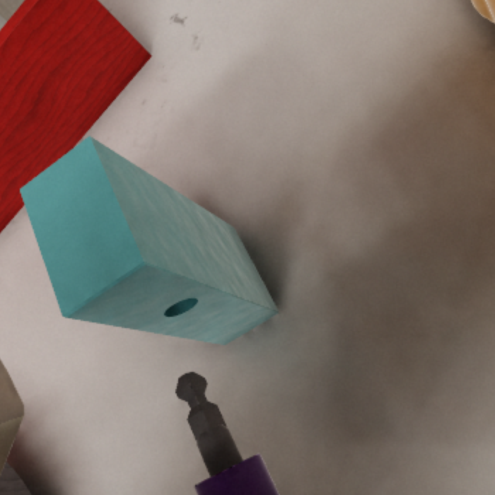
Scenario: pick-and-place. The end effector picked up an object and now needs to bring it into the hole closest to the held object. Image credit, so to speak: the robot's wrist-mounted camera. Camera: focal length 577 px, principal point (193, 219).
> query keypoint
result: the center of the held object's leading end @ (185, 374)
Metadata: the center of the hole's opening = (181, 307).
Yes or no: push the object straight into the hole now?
No. Tilt the object's back end 3° toward the viewer, pivoting on its leading end. Move the object 6.2 mm to the right and 8.4 mm away from the viewer. Then slide it straight in.
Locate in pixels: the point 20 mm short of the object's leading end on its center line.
(218, 449)
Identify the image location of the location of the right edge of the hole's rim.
(197, 300)
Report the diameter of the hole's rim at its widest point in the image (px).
37 px
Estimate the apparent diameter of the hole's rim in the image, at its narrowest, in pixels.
12 px
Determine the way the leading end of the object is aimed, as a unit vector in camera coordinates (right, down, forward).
[-0.41, -0.82, 0.39]
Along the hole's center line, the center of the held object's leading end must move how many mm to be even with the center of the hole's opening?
20.2 mm
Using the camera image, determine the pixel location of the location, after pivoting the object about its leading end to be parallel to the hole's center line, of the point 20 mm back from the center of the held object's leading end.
(217, 449)
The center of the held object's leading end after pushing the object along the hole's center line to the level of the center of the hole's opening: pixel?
(157, 307)
